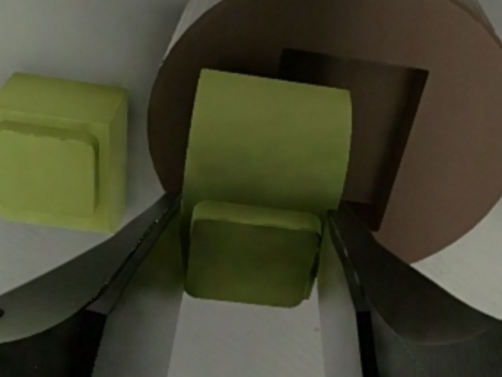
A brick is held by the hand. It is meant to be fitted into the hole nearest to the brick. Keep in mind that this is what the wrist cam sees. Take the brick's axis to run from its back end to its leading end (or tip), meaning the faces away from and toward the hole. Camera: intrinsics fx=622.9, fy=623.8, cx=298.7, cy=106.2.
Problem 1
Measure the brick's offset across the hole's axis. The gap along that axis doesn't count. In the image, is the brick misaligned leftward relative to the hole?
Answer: Yes

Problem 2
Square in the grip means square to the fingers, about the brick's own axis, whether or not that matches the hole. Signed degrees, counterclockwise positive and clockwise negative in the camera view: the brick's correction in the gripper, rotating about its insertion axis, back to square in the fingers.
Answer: 9°

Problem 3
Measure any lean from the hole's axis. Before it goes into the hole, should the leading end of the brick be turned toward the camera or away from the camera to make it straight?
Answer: away

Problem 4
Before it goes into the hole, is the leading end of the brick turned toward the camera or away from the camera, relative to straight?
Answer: toward

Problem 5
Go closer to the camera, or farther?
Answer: Closer.

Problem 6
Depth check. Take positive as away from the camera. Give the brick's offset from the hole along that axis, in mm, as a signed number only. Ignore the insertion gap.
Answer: +1.9

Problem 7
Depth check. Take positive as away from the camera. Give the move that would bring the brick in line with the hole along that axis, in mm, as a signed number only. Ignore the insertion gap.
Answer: -1.9
